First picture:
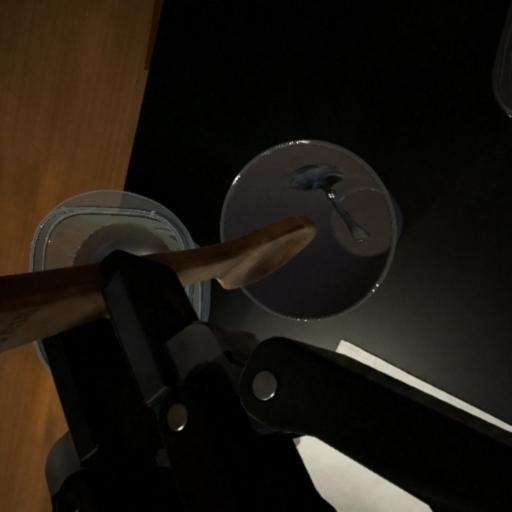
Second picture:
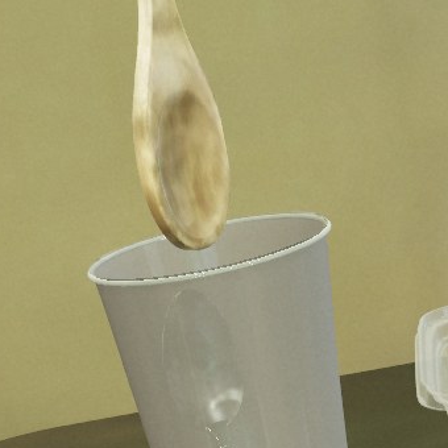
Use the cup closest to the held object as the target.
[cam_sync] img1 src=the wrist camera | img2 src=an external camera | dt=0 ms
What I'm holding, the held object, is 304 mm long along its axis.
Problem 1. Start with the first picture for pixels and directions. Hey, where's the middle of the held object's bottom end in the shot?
(292, 249)

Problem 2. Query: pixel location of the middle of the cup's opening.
(302, 231)

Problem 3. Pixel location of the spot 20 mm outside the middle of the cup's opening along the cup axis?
(290, 233)

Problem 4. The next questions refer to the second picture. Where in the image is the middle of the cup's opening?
(208, 245)

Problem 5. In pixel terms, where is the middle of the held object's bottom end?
(199, 249)

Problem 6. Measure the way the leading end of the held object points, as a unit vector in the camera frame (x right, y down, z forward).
[0.14, 0.97, 0.19]

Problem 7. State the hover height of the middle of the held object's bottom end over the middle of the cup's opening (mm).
1.1 mm

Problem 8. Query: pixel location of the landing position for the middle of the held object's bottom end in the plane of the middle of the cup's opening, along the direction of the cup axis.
(200, 251)

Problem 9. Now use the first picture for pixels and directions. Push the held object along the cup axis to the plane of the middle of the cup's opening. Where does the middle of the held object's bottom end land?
(293, 249)

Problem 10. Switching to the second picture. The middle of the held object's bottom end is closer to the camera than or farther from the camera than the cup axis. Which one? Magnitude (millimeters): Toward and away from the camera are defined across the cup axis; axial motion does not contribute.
Closer, 9.9 mm

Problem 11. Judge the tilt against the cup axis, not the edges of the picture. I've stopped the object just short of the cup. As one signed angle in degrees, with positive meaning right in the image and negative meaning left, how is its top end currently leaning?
3°

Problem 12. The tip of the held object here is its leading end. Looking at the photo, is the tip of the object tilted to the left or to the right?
To the left.

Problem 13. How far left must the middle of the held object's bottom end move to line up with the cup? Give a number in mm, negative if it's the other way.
-3.7

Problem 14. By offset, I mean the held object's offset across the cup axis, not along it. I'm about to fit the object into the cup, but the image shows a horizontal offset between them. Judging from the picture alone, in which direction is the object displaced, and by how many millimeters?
Left, 3.7 mm.

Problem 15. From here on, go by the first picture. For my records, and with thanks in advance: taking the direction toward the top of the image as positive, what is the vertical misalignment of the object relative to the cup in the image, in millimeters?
-7.9 mm

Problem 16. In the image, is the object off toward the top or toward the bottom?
Bottom
